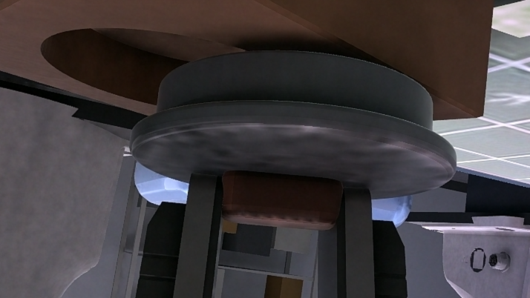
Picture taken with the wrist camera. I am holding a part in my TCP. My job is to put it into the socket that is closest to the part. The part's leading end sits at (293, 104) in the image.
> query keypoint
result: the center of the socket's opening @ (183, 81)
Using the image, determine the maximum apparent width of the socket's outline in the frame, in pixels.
285 px

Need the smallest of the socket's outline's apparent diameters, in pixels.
74 px

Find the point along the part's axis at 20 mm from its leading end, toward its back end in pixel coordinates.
(286, 206)

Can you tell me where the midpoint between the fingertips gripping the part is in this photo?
(274, 229)

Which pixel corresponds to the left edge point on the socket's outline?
(45, 59)

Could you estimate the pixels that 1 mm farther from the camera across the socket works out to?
1.2

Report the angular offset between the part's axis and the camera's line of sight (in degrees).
71°

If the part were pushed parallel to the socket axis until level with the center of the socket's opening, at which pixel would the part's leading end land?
(296, 78)

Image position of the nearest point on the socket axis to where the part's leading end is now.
(179, 104)

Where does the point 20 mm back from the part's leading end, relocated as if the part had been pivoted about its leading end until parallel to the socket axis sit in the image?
(278, 206)

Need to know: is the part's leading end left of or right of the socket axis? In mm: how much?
Right, 23.0 mm

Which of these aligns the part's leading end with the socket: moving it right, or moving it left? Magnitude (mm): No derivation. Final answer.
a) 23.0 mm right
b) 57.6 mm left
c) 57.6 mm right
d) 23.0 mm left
d

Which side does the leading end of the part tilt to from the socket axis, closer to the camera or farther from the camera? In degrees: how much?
Farther, 5°

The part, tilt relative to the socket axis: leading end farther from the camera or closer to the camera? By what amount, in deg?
Farther, 5°

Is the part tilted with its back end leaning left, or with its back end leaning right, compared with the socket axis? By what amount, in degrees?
Right, 3°

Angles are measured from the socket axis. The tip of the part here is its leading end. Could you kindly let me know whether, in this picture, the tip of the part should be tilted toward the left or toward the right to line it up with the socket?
The tip should be tilted toward the right.

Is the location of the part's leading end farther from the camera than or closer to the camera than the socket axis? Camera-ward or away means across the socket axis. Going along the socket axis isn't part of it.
Closer
